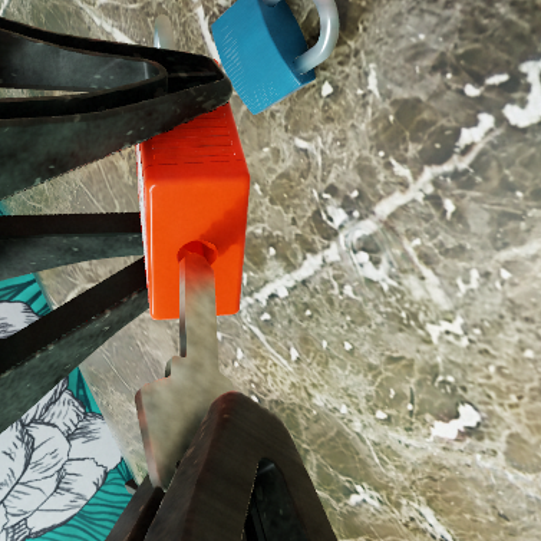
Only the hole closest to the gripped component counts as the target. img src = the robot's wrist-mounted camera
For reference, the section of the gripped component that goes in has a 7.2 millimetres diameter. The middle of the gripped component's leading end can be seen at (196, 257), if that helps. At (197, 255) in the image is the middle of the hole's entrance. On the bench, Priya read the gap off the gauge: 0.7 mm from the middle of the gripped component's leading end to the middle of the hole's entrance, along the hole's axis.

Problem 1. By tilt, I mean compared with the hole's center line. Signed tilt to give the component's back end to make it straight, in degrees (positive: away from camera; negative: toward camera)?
+1.8°

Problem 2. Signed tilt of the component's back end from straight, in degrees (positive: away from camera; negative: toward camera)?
-1.8°

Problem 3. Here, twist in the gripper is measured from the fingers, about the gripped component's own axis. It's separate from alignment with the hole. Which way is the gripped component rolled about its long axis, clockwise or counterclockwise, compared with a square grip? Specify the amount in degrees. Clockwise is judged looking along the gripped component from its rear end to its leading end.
counterclockwise, 8.3°

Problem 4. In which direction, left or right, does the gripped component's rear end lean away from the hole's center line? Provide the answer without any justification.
left

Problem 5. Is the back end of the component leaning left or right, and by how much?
Left, 5.6°
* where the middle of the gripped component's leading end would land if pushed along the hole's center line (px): (196, 255)
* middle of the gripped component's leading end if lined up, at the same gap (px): (197, 257)
